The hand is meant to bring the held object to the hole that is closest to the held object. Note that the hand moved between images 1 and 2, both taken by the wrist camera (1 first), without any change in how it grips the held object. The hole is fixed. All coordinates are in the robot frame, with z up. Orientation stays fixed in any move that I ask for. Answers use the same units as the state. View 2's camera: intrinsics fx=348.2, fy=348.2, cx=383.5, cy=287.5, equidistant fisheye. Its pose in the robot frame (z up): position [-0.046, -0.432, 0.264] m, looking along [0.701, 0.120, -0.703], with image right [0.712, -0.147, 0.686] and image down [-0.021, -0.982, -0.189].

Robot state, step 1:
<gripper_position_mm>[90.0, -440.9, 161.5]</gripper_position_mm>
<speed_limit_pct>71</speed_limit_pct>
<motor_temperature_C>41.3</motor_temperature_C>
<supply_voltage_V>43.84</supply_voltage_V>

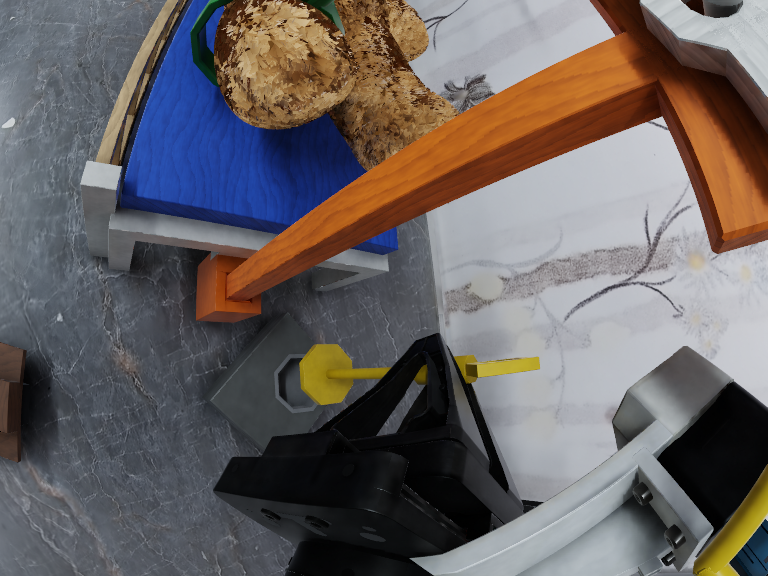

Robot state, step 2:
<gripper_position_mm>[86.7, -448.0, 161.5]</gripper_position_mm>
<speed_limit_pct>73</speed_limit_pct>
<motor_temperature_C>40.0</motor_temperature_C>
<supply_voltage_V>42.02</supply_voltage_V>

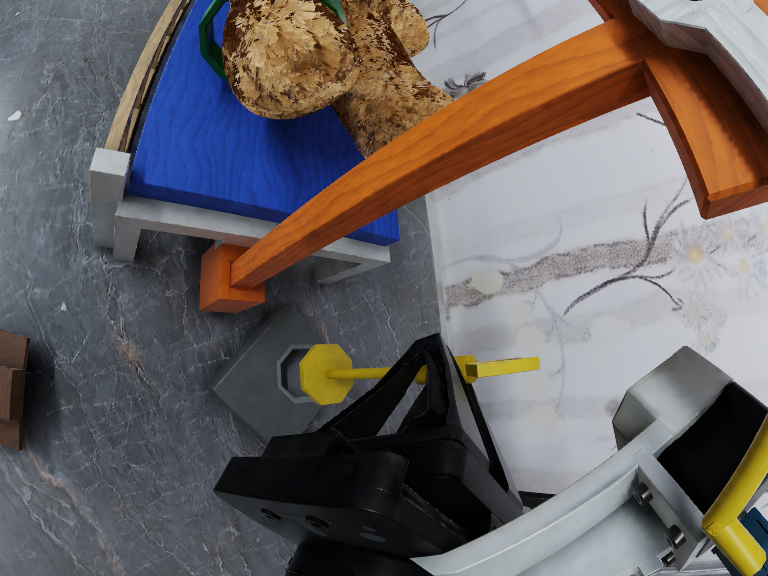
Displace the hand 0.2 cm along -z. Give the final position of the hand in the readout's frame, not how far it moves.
[86.7, -448.0, 159.5]

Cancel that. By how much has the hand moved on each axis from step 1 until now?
[-3.3, -7.1, 0.0]

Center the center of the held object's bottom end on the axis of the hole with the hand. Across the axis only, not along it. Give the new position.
[100.1, -450.3, 161.5]

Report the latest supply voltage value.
42.02 V
